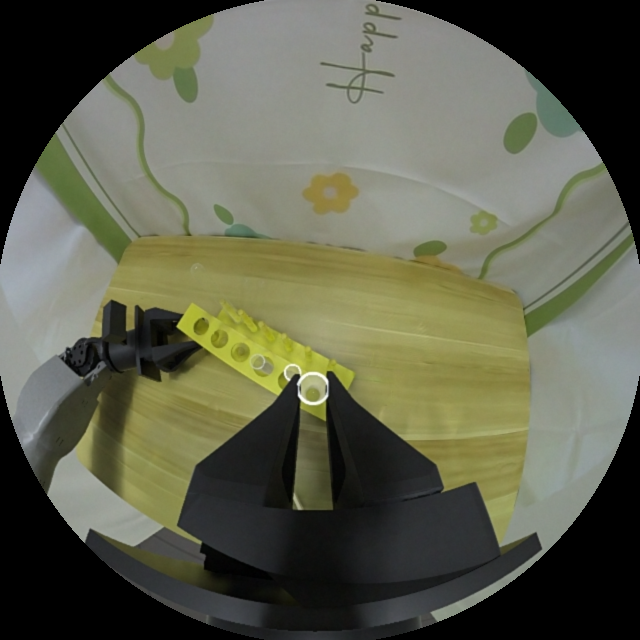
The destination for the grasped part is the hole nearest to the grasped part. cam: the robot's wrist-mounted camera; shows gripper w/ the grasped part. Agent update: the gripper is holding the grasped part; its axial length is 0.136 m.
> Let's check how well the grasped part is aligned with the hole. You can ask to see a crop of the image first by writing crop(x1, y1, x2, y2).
crop(270, 350, 370, 450)
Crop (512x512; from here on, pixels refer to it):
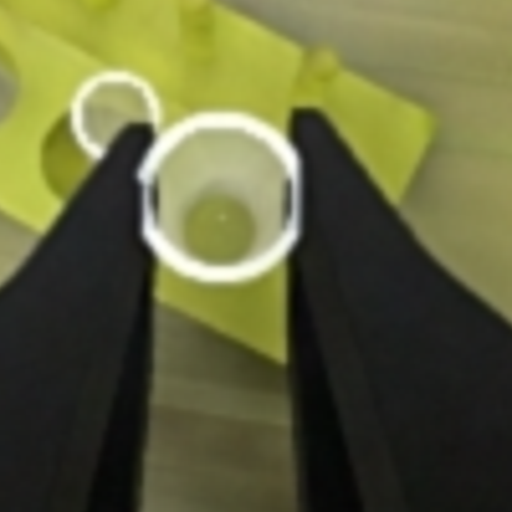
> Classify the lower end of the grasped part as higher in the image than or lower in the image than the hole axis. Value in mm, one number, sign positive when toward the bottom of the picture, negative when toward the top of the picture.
-0.2
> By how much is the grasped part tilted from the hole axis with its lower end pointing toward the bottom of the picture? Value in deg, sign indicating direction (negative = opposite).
0
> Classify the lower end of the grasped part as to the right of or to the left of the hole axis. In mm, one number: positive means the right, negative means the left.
-2.4
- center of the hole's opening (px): x=230, y=232
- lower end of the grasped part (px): x=219, y=231
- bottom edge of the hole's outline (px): x=230, y=287
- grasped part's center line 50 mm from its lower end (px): x=220, y=224
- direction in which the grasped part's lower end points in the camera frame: [-0.03, 0.35, 0.94]
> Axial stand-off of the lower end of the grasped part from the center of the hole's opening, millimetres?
Unclear from nearly end-on: probably 0 to 23 mm. A look from the side would settle it.
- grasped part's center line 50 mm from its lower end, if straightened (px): x=216, y=226
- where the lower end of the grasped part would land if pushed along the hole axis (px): x=219, y=231
